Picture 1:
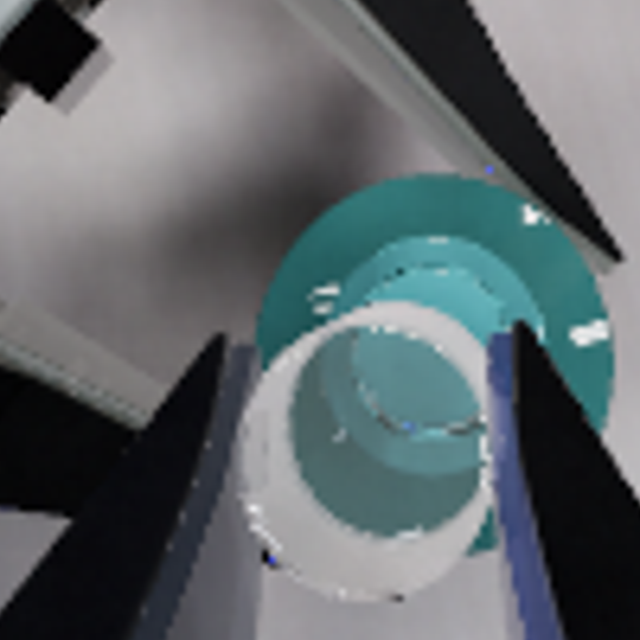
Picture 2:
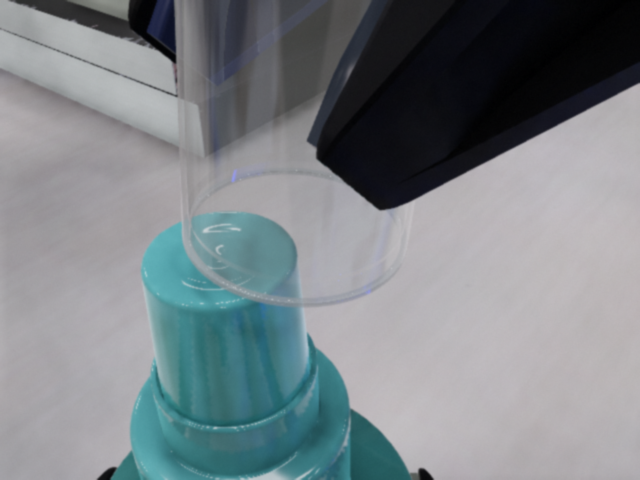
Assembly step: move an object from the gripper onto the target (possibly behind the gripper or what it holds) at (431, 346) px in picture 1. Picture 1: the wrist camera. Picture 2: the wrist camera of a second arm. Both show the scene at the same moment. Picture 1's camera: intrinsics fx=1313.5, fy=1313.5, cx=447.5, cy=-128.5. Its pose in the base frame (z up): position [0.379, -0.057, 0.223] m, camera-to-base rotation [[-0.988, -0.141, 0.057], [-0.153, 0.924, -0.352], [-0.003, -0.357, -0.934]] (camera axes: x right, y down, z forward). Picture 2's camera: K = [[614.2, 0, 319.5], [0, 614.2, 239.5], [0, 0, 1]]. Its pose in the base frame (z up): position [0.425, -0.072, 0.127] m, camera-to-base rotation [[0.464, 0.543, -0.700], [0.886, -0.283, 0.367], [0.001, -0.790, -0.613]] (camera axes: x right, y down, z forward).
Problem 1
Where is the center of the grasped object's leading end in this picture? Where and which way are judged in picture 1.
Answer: [394, 420]

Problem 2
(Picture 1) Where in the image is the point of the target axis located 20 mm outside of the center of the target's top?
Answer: [427, 341]

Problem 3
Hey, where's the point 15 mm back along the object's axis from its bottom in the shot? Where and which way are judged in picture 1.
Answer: [378, 440]

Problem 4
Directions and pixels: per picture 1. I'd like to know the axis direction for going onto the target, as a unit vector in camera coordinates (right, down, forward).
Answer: [0.00, 0.36, 0.93]

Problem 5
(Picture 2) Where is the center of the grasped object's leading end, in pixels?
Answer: [296, 229]

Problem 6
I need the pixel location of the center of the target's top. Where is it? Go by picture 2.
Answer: [219, 252]

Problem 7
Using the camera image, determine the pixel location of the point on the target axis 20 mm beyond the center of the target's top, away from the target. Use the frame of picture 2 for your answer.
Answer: [192, 38]

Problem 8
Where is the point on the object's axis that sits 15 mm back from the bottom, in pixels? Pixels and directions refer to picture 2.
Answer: [307, 74]

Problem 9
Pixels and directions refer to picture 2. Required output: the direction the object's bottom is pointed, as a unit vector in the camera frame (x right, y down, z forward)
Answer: [-0.08, 0.79, 0.61]

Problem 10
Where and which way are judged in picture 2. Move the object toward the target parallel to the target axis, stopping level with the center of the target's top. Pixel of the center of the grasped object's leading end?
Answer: [296, 245]

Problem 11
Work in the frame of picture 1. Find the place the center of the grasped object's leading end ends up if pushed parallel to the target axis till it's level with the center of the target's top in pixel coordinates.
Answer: [395, 420]

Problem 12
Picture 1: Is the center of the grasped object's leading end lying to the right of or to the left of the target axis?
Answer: Left

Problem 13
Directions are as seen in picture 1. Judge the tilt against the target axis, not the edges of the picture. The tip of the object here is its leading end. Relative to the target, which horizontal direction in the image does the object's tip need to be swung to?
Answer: Left

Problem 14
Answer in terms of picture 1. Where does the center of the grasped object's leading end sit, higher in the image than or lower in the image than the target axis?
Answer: Lower

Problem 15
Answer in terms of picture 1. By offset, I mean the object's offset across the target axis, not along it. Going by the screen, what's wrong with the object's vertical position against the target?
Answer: It's low

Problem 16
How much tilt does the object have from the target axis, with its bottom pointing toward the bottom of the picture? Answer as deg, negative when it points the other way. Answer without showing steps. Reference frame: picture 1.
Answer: -3.8

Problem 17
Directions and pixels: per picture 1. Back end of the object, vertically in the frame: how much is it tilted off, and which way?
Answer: 3.8°, down
